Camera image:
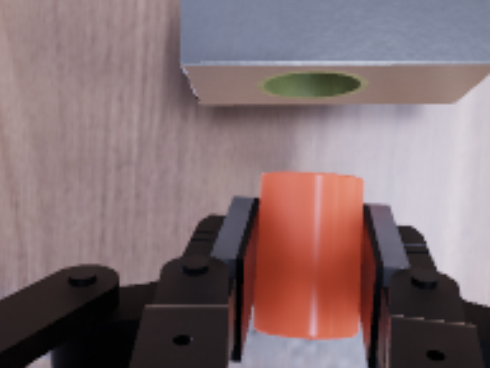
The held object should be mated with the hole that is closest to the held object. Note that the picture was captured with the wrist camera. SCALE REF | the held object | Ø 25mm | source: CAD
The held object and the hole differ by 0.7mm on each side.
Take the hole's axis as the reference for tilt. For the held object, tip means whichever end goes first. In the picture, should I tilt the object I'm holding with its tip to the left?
Yes
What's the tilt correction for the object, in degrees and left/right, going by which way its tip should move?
4° left
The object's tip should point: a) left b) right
a
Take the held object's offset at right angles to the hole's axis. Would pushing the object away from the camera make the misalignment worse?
No
